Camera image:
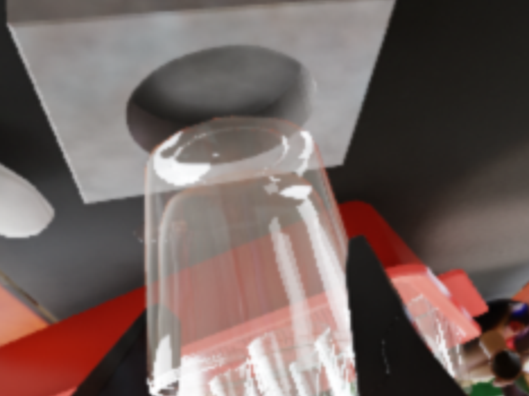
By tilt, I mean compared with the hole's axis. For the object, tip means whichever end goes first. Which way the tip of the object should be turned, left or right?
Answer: It should be turned to the left.
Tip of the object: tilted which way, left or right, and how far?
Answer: 2° to the right
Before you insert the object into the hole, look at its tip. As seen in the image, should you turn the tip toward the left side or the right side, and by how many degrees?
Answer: The left side, 2 degrees
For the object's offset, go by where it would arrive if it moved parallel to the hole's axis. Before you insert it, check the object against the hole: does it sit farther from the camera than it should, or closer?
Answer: Farther
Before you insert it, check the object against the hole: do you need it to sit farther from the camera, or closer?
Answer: Closer
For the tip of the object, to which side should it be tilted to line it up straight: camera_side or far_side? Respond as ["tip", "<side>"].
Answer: ["tip", "far_side"]
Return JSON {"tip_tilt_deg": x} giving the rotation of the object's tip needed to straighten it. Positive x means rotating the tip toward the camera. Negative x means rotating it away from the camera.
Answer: {"tip_tilt_deg": -5}
